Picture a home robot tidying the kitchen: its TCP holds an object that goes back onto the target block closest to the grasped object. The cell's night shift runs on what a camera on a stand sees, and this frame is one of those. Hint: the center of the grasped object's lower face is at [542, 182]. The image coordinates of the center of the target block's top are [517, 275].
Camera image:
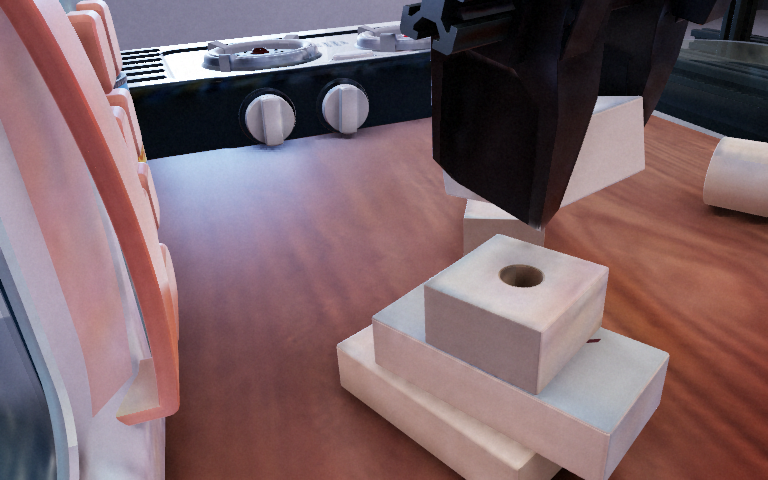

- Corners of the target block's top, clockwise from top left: [421, 283], [497, 232], [611, 266], [542, 332]
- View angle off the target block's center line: 59.4°
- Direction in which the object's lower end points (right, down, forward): [0.18, 0.92, 0.34]
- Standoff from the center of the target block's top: 18.2 mm
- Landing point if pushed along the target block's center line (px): [536, 256]

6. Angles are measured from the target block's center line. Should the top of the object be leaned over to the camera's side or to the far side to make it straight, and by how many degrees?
To the camera's side, 5.1 degrees.

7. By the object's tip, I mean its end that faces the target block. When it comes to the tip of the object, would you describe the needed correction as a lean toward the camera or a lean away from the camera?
Away

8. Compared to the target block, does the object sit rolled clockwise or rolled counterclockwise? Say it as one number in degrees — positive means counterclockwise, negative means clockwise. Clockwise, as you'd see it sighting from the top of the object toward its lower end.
-13.1

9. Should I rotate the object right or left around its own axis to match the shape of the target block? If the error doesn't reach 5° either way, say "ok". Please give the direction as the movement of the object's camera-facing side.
Right

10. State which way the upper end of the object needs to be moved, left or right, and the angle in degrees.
Right, 8.6 degrees

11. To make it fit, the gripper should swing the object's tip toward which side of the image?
Left

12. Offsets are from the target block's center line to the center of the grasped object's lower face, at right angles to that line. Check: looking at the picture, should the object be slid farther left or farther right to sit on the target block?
Farther left

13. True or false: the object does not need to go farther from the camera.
True
